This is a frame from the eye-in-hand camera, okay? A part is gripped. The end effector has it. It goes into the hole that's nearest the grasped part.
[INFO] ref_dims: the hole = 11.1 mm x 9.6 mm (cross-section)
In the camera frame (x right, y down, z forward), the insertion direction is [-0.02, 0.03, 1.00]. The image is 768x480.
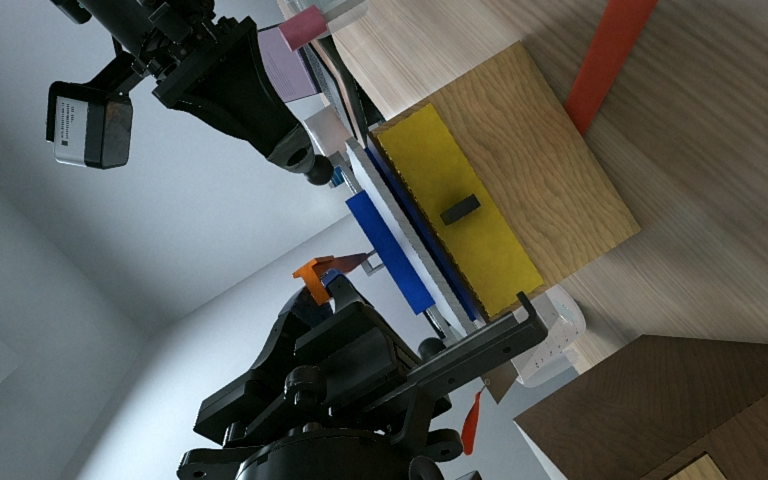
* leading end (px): (363, 257)
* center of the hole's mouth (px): (375, 260)
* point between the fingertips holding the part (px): (326, 275)
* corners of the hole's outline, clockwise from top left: (366, 258), (378, 251), (385, 261), (372, 269)
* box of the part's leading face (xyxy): [357, 252, 369, 263]
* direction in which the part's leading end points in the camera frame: [0.24, -0.02, 0.97]
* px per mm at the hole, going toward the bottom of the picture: 1.3
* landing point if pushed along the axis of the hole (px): (363, 257)
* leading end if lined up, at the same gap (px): (375, 260)
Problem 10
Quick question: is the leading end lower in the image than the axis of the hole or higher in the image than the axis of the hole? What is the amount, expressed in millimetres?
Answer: higher, 1.9 mm
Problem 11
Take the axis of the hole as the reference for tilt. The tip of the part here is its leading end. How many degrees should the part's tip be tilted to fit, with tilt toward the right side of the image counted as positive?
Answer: -14.8°
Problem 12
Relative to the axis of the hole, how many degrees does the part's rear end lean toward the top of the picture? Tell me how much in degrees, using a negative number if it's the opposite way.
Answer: -2.6
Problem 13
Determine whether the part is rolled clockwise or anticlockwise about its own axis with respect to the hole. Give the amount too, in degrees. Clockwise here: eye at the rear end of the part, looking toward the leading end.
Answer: anticlockwise, 1.3°
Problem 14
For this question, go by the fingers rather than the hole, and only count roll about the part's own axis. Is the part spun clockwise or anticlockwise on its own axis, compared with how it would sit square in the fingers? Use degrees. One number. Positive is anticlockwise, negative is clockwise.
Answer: -0.6
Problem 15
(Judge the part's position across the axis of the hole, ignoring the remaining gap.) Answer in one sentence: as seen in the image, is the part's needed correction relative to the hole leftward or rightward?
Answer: Its needed correction is rightward.
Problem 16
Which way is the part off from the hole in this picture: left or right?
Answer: left
